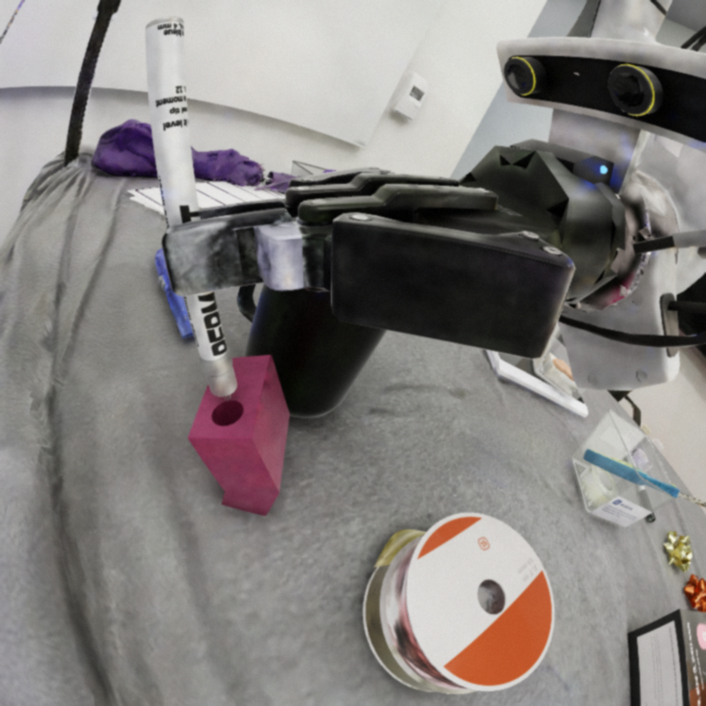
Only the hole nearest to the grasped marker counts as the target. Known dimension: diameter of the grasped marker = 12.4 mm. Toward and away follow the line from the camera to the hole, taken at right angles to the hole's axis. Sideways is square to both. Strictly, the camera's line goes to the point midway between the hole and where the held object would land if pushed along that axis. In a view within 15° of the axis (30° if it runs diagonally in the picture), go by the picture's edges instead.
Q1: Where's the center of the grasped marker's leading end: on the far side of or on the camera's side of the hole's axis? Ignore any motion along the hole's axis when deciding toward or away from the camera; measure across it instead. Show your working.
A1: Leading end at (228, 399), hole at (227, 412)
Gap along the axis ≈ 2.3 mm
Pushed straight in, it lands at (229, 403)
Its miss has a component of 7.3 px away from the camera
Scale that way ≈ 1.59 px/mm
Offset = 7.3 / 1.59 = 4.6 mm
Answer: Far side
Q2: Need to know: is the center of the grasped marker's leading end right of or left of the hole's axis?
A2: Right
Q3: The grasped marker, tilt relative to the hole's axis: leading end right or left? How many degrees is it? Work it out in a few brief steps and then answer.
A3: Leading end at (228, 399)
50 mm back along its center line: (198, 295)
If it were straight, that would be at (185, 296)
The difference has a component of 12.2 px right
At about 2.89 px/mm, that's 12.2 / 2.89 = 4.2 mm
Its back end leans asin(4.2 / 50) = 5° that way, so its leading end points left
Answer: 5° left
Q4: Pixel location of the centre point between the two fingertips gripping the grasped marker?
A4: (175, 252)
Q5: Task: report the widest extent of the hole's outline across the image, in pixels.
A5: 34
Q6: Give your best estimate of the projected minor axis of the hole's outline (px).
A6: 23
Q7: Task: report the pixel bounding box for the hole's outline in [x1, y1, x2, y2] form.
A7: [211, 400, 243, 426]
